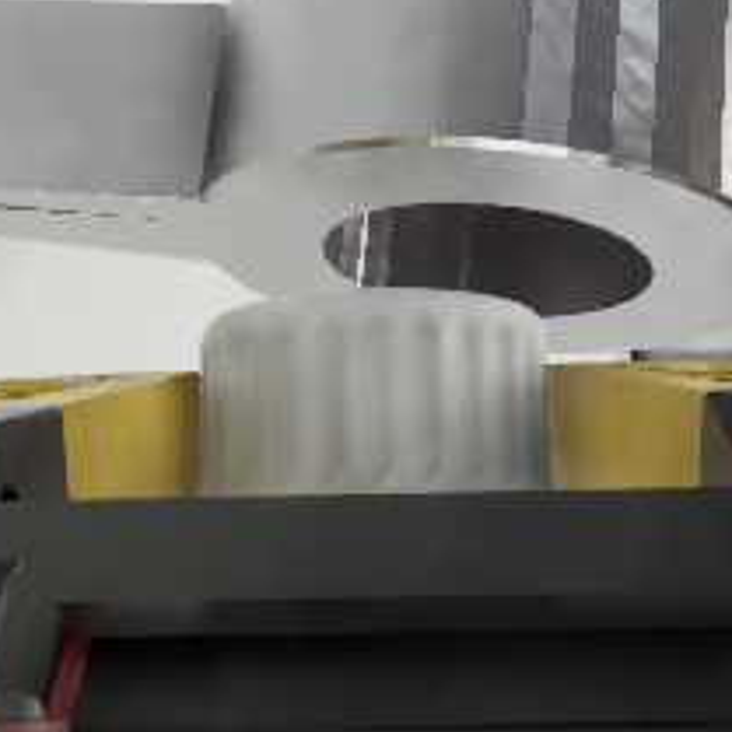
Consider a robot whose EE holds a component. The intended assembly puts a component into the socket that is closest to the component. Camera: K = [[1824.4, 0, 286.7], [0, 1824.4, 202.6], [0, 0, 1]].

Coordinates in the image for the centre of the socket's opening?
[486, 264]
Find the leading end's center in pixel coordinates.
[371, 318]
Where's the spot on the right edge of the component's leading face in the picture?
[543, 314]
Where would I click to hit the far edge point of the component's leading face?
[371, 347]
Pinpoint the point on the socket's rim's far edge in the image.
[477, 315]
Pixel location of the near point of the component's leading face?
[372, 284]
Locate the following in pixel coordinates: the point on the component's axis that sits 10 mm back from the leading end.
[375, 436]
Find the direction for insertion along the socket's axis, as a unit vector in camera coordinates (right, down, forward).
[0.12, -0.93, 0.36]
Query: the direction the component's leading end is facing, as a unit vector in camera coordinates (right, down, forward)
[-0.02, -0.97, 0.25]
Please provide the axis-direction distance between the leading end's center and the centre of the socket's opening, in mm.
10.0 mm
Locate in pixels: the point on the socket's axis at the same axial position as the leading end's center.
[477, 368]
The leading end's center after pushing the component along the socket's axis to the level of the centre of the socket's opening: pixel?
[383, 209]
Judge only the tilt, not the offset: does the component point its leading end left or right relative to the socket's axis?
left
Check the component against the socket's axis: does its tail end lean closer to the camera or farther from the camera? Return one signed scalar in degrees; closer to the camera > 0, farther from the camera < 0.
-7
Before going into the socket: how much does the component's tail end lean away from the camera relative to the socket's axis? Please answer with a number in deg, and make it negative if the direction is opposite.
+7
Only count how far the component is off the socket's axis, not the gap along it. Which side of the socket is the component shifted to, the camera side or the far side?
The camera side, 11.5 mm.
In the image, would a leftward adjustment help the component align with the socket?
No
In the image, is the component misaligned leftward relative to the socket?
Yes
